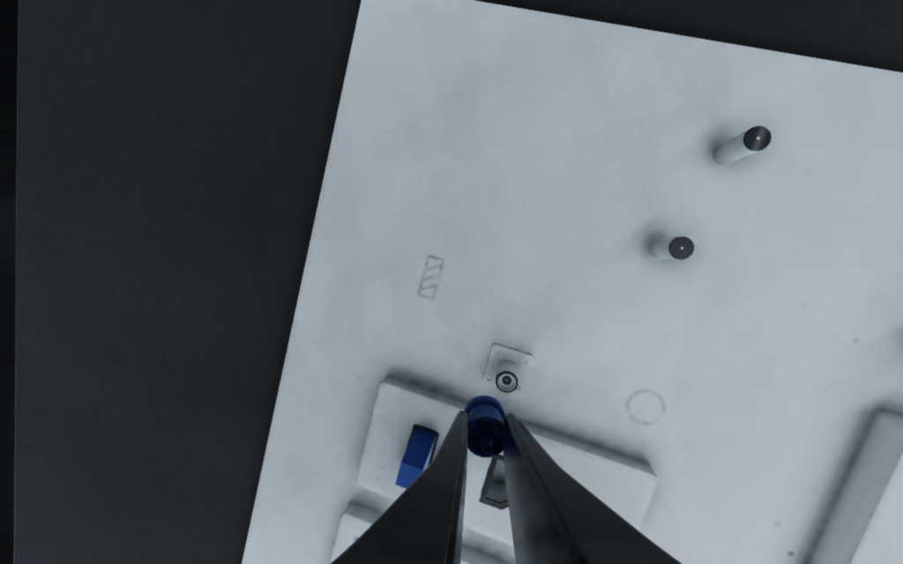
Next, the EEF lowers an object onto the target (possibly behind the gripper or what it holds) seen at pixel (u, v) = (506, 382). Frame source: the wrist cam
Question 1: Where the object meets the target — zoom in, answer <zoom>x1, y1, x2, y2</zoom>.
<zoom>430, 350, 570, 490</zoom>
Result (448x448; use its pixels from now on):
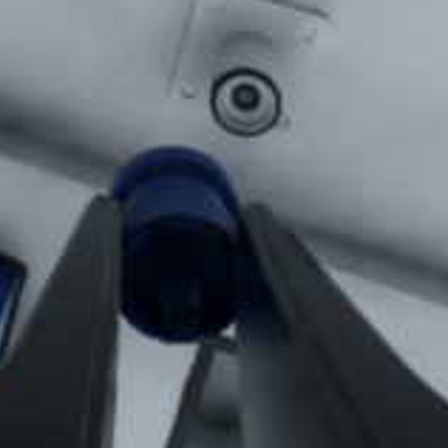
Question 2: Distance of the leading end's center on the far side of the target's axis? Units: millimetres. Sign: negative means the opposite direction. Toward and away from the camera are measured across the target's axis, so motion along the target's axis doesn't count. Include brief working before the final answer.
Leading end at [172, 207], target at [245, 103]
Gap along the axis ≈ 14.4 mm
Pushed straight on, it lands at [182, 152]
Its miss has a component of 58.2 px away from the camera
Scale that way ≈ 8.07 px/mm
Offset = 58.2 / 8.07 = 7.2 mm
Answer: 7.2
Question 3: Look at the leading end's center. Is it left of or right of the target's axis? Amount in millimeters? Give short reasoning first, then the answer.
Leading end at [172, 207], target at [245, 103]
Gap along the axis ≈ 14.4 mm
Pushed straight on, it lands at [182, 152]
Its miss has a component of 57.2 px left
Scale that way ≈ 8.54 px/mm
Offset = 57.2 / 8.54 = 6.7 mm
Answer: Left, 6.7 mm
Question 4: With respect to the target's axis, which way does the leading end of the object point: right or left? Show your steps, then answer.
Leading end at [172, 207]
20 mm back along its center line: [182, 313]
If it were straight, that would be at [154, 307]
The difference has a component of 29.0 px right
At about 11.29 px/mm, that's 29.0 / 11.29 = 2.6 mm
Its tail end leans asin(2.6 / 20) = 7° that way, so its leading end points left
Answer: Left
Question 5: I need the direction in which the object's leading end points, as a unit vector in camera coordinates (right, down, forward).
[0.05, -0.11, 0.99]
